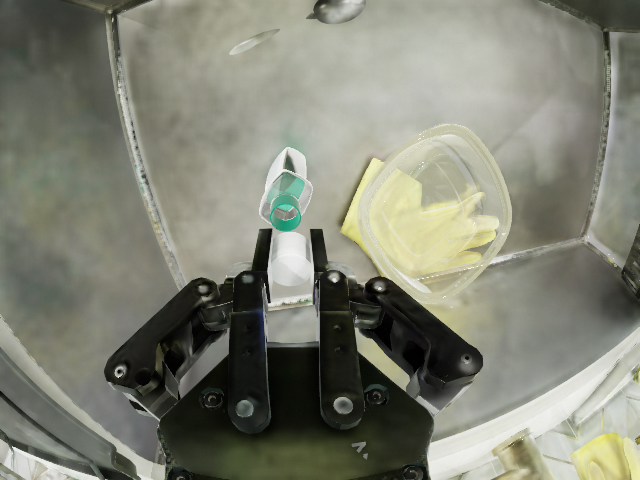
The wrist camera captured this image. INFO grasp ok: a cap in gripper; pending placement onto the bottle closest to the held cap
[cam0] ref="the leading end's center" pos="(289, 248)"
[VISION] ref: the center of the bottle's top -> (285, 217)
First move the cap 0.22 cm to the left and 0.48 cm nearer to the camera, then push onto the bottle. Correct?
Not yet. Swing the cap's back end 8.5 deg nearer to the camera, pivoting on its leading end. Then make that move, and guide it straight on.
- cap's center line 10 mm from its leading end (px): (290, 260)
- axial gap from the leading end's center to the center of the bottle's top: 3.11 cm
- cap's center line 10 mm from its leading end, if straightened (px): (290, 258)
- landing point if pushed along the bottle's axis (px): (289, 224)
